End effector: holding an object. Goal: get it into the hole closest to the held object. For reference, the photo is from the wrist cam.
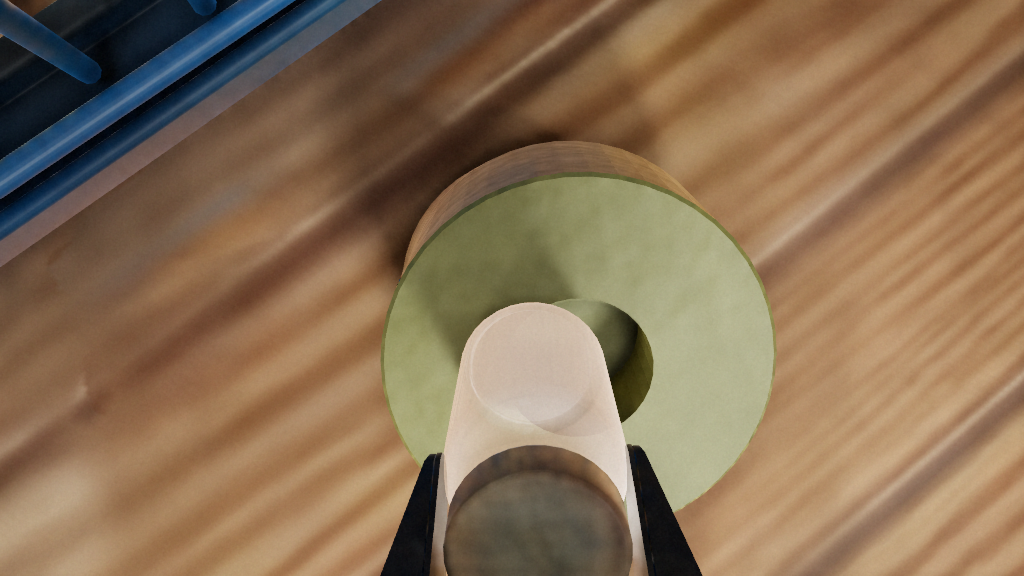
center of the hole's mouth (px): (578, 369)
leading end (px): (532, 366)
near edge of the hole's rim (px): (570, 298)
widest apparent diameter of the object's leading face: 141 px
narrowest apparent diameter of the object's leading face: 130 px
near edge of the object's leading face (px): (523, 299)
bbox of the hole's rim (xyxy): [503, 298, 653, 436]
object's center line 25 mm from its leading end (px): (534, 438)
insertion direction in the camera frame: [0.00, -0.31, 0.95]
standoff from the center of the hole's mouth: 2.8 mm
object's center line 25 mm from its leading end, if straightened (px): (536, 441)
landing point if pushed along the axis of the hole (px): (532, 360)
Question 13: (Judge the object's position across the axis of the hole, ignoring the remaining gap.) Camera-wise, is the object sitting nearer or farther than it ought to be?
nearer
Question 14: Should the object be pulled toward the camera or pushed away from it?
pushed
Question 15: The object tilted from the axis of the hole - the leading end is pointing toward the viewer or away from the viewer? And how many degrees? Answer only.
1° away
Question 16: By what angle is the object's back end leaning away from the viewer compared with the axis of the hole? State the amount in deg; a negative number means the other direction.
-1
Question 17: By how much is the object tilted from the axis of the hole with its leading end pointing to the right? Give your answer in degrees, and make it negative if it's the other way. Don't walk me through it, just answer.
+1
